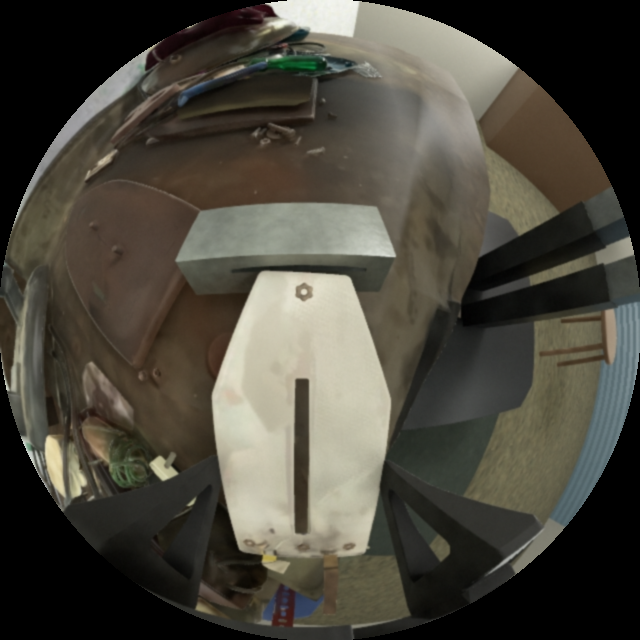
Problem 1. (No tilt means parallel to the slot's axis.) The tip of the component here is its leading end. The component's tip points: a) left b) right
b

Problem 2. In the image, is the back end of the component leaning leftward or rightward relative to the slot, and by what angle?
Leftward, 2°

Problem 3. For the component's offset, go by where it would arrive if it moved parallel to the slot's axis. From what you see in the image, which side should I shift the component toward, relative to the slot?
The left

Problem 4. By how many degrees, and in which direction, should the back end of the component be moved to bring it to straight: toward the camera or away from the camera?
22°, toward the camera

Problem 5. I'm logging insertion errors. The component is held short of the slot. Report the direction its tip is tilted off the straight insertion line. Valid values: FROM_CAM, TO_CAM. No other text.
TO_CAM

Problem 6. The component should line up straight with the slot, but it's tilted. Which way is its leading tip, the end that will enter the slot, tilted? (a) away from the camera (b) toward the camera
b
